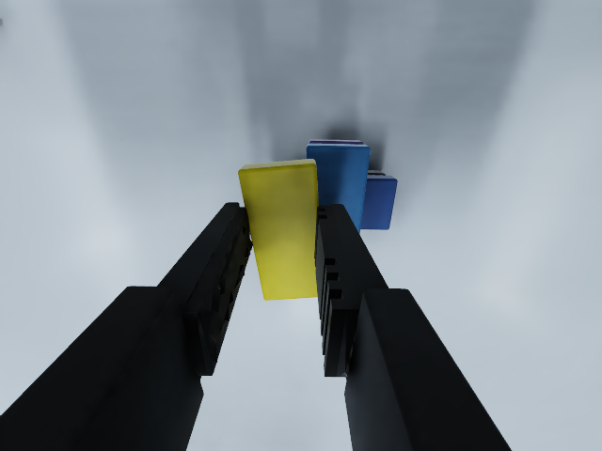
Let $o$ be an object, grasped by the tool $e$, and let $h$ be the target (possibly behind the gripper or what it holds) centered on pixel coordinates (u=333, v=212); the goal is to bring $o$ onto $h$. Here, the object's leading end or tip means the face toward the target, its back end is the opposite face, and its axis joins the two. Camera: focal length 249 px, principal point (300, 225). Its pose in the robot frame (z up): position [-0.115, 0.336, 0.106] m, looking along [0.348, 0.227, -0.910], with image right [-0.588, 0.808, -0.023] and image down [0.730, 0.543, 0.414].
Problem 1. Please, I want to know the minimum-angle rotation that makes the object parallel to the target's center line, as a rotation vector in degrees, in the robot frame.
[3, -1, 0]
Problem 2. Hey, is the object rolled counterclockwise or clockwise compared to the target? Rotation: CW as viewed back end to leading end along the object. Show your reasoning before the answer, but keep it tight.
Across its leading end, its midline runs from (255, 233) to (319, 228)
Matched to the target, that would run from (255, 230) to (319, 231)
So it's rolled about 6° counterclockwise
Answer: counterclockwise
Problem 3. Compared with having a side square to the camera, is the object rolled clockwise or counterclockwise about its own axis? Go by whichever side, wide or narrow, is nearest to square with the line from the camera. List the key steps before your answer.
Across its leading end, its midline runs from (255, 233) to (319, 228)
Square to the camera, that would run from (255, 228) to (319, 234)
So it's rolled about 12° counterclockwise
Answer: counterclockwise
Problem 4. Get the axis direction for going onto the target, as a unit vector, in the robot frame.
[0.00, 0.00, -1.00]
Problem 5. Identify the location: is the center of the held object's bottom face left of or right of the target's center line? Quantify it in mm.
left, 15.0 mm
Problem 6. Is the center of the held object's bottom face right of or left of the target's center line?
left
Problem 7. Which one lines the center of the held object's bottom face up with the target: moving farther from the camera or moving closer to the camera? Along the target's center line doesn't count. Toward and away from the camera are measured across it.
closer
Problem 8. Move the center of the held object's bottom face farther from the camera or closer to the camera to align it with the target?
closer
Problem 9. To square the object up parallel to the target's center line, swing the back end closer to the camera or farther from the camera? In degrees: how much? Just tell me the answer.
closer, 3 degrees
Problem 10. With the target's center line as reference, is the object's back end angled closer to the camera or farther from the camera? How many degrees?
farther, 3 degrees
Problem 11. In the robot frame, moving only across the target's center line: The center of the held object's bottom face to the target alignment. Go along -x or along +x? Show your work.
Move right ≈ 15.0 mm, along [-0.63, 0.78, 0.00]
Move farther from the camera ≈ -1.6 mm, along [0.78, 0.63, 0.00]
x: 15.0 × -0.63 + -1.6 × 0.78 = -10.7 mm
Answer: -x
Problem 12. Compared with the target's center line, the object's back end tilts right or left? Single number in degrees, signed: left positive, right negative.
-1
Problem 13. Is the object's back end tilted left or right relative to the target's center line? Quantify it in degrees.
right, 1 degree
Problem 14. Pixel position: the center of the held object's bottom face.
(287, 231)
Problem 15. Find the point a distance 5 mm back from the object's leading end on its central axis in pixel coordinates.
(286, 239)
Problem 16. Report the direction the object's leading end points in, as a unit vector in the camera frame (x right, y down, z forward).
[0.00, -0.46, 0.89]
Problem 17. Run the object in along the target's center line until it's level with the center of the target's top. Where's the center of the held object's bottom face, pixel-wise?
(289, 219)
